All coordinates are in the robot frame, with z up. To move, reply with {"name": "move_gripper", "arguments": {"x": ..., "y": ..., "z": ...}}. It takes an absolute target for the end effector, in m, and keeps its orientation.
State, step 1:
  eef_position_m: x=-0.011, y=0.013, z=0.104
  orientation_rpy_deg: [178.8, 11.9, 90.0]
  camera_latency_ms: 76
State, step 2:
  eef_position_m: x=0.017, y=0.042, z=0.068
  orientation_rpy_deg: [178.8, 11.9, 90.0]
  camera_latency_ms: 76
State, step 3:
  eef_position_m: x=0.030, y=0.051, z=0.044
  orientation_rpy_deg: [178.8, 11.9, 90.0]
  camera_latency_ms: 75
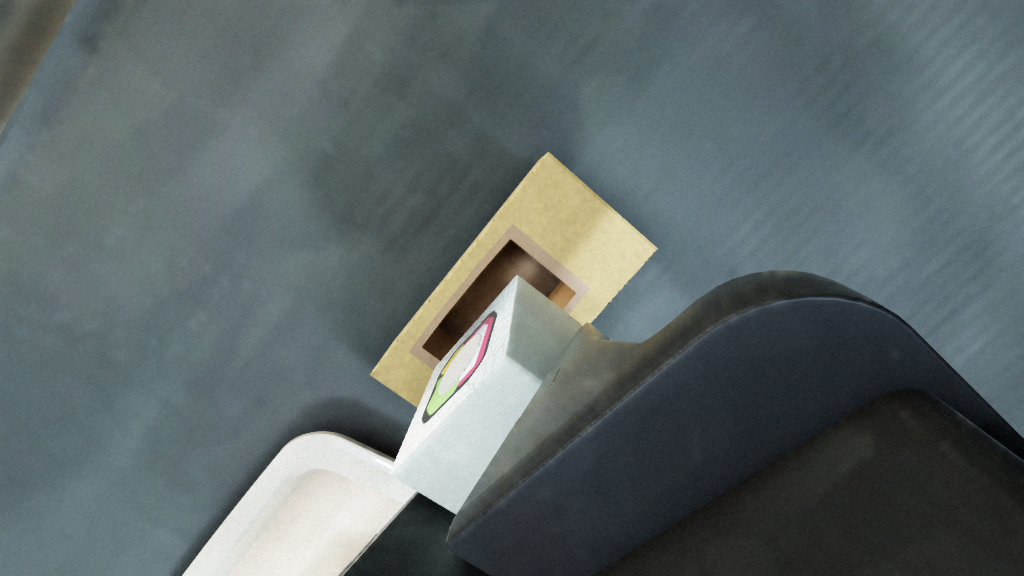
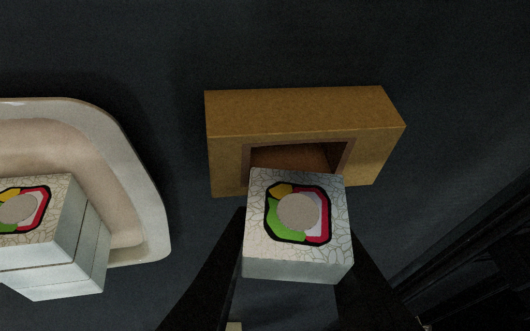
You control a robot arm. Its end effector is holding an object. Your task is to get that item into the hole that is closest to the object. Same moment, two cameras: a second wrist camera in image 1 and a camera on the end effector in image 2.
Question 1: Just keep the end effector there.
{"name": "move_gripper", "arguments": {"x": 0.030, "y": 0.051, "z": 0.044}}
